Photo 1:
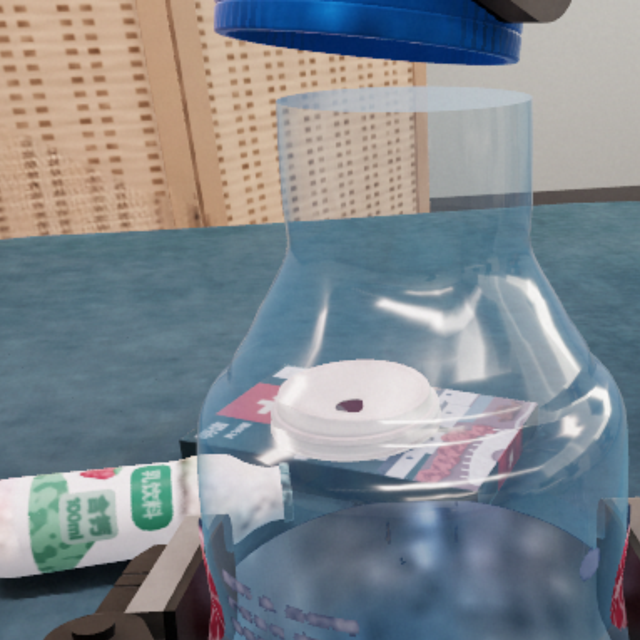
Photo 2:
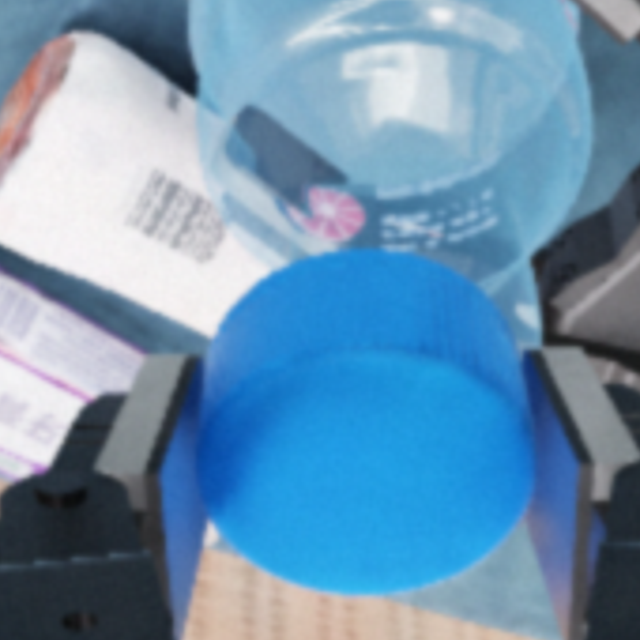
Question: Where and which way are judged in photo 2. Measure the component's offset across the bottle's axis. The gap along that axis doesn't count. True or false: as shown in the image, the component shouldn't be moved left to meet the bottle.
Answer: True
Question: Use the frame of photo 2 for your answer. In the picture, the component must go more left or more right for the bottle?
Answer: More right
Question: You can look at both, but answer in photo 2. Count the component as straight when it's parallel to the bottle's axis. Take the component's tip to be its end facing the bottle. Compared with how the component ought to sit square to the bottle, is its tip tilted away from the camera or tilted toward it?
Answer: Away from the camera
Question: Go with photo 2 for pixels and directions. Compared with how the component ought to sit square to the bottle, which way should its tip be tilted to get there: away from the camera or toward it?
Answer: Toward it
